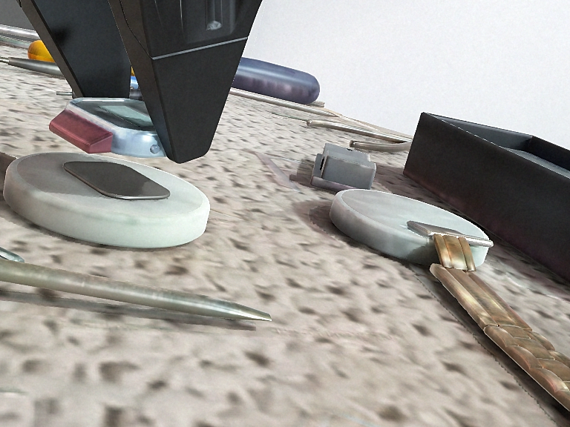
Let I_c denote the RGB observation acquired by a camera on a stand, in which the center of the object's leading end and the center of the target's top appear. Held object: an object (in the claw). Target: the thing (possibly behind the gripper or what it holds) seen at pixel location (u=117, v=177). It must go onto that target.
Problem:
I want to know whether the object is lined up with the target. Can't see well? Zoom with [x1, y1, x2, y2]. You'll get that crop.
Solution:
[0, 30, 240, 270]
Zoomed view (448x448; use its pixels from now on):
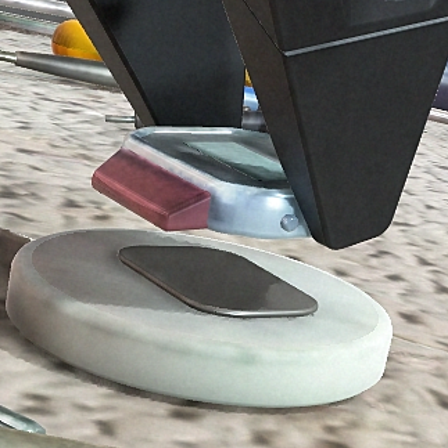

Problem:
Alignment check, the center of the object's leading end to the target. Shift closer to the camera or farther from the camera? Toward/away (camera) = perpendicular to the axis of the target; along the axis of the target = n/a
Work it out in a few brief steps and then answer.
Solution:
Lower end at (243, 205), target at (218, 276)
Gap along the axis ≈ 12.3 mm
Pushed straight on, it lands at (227, 284)
Its miss has a component of 6.0 px closer to the camera
Scale that way ≈ 1.84 px/mm
Offset = 6.0 / 1.84 = 3.3 mm
So: farther

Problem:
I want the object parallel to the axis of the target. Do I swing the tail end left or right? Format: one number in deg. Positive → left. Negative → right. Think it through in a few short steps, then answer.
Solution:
Lower end at (243, 205)
10 mm back along its center line: (251, 139)
If it were straight, that would be at (256, 140)
The difference has a component of 4.4 px left
At about 7.09 px/mm, that's 4.4 / 7.09 = 0.6 mm
Its tail end leans asin(0.6 / 10) = 3° that way, so its lower end points right
So: -3

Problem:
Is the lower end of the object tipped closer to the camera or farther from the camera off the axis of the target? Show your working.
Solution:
Lower end at (243, 205)
10 mm back along its center line: (251, 139)
If it were straight, that would be at (256, 140)
The difference has a component of 0.5 px closer to the camera
At about 1.23 px/mm, that's 0.5 / 1.23 = 0.4 mm
Its tail end leans asin(0.4 / 10) = 2° that way, so its lower end points farther from the camera
So: farther

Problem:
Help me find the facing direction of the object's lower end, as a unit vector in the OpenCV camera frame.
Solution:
[-0.19, 0.93, 0.33]

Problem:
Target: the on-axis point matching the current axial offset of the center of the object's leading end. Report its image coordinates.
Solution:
(233, 198)
